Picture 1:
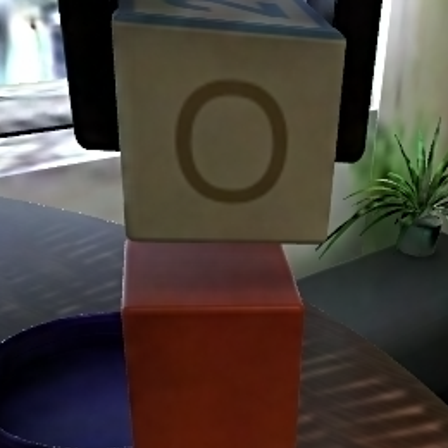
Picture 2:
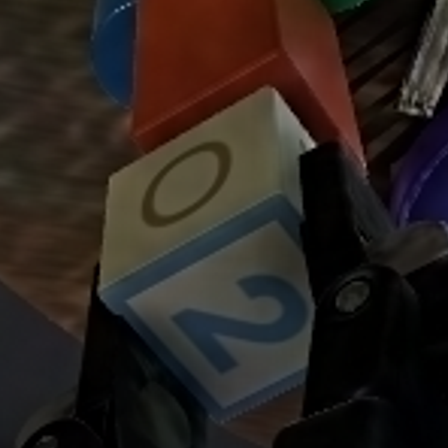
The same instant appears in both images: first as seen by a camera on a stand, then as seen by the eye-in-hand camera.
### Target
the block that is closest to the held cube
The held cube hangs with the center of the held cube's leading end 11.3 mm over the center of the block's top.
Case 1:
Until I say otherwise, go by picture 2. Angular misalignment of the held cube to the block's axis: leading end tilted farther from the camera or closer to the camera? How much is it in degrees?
0°
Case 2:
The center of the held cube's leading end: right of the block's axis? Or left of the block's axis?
Left
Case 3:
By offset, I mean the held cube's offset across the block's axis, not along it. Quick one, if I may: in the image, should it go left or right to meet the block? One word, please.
right
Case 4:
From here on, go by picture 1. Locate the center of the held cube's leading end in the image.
(221,209)
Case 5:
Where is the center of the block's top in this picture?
(210,268)
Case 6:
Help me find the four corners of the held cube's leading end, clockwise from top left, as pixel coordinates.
(126,175), (296,181), (328,247), (125,245)
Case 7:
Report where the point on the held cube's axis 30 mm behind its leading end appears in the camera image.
(223,9)
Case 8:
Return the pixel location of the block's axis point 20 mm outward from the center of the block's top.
(208,154)
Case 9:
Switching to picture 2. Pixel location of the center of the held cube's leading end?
(240,196)
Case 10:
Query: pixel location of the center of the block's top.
(251,157)
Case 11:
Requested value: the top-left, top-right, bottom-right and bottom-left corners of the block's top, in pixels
(126,135), (281,46), (371,178), (224,256)
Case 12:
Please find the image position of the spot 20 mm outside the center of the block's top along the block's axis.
(257,226)
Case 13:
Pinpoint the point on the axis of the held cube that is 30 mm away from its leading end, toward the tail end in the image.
(247,316)
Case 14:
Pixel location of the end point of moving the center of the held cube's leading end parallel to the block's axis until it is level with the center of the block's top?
(237,158)
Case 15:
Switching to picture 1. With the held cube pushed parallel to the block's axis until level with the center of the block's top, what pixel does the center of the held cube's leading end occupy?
(221,271)
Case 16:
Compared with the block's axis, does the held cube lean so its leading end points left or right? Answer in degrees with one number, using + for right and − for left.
-1
